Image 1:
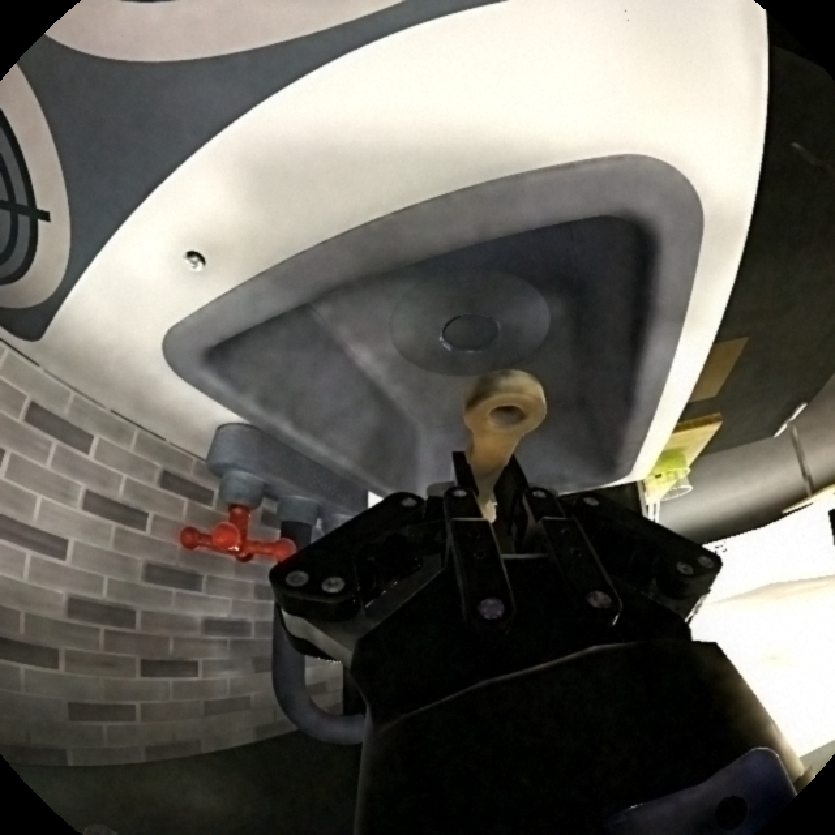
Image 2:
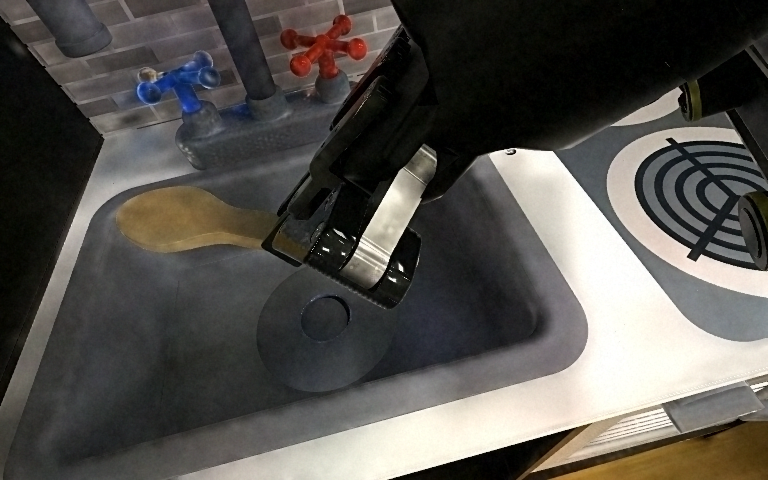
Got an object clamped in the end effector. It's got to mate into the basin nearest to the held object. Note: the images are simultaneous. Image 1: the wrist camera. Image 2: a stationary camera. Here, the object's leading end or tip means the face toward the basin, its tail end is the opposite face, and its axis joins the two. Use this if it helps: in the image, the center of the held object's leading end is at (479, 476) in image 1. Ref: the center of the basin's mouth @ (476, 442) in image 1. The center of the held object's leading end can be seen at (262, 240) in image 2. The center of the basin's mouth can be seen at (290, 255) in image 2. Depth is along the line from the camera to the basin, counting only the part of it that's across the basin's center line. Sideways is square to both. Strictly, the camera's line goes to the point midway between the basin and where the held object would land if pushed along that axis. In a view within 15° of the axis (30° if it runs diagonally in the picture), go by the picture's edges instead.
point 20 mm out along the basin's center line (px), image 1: (479, 479)
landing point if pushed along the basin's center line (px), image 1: (477, 449)
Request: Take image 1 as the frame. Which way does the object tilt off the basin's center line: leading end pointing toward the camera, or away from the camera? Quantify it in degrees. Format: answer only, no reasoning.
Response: away, 8 degrees
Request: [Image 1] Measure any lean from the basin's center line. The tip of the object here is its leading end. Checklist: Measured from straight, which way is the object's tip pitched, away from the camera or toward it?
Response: The tip is pitched 8° away from the camera.
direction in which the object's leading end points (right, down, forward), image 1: [0.02, -0.81, 0.58]
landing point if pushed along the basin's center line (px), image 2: (272, 257)
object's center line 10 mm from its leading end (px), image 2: (257, 228)
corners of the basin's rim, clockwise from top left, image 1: (185, 359), (661, 204), (612, 479), (418, 507)
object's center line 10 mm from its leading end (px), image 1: (481, 493)
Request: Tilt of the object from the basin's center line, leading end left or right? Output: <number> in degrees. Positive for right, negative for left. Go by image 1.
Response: 0
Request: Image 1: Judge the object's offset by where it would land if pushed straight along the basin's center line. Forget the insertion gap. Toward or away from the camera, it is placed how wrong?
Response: Too far away from the camera
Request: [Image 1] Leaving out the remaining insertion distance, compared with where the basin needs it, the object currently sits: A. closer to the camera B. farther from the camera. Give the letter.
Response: B
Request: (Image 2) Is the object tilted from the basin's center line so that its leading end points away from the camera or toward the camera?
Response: away
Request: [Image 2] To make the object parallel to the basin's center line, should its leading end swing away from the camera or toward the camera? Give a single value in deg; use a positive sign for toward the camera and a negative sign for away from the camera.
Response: +4
